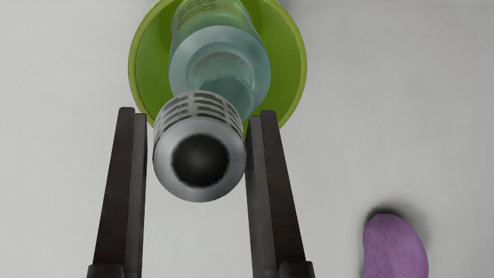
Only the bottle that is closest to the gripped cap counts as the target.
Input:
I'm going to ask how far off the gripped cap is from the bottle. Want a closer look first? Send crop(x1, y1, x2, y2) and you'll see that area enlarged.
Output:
crop(100, 30, 290, 220)
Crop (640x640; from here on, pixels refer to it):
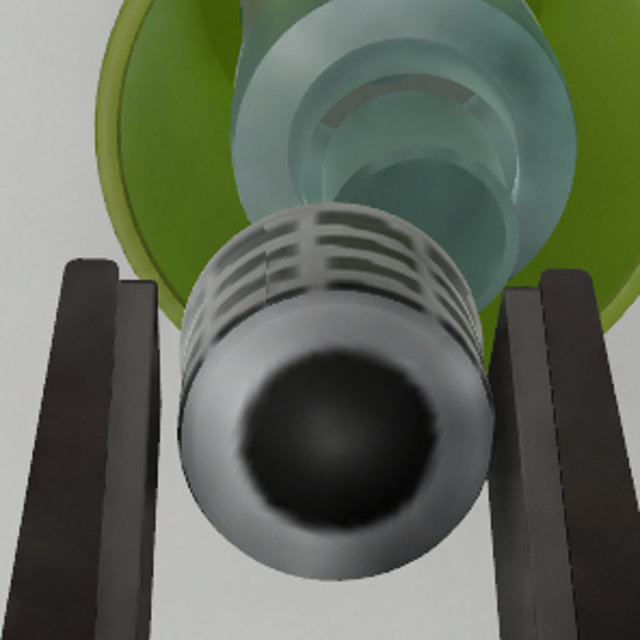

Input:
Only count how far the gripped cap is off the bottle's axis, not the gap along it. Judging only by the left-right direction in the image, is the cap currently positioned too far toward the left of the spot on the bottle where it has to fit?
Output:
Yes

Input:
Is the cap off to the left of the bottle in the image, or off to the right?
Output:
It's off to the left.

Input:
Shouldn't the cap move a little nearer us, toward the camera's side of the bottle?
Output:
Yes

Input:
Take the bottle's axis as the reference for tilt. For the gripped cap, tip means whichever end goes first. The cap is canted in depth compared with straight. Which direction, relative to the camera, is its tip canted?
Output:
Away from the camera

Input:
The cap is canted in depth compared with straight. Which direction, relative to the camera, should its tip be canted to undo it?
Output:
Toward the camera

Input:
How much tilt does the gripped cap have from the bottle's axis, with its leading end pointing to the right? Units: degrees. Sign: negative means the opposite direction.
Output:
-1

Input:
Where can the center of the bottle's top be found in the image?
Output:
[422, 240]

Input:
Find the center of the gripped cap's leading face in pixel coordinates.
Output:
[331, 349]

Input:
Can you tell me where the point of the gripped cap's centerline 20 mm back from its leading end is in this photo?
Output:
[338, 427]

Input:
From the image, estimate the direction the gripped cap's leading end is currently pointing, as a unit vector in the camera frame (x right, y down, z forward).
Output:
[-0.10, -0.32, 0.94]

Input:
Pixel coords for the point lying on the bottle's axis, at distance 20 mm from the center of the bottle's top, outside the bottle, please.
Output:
[437, 312]

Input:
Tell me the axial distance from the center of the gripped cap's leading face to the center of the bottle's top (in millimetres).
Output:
23.5 mm

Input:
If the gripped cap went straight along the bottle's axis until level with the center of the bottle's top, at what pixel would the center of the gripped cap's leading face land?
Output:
[326, 260]

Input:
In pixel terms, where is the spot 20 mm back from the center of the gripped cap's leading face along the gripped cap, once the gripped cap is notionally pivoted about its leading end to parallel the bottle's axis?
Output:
[338, 444]

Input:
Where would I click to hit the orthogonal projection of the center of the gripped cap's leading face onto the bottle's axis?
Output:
[440, 326]

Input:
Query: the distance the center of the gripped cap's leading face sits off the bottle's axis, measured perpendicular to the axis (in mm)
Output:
10.1 mm
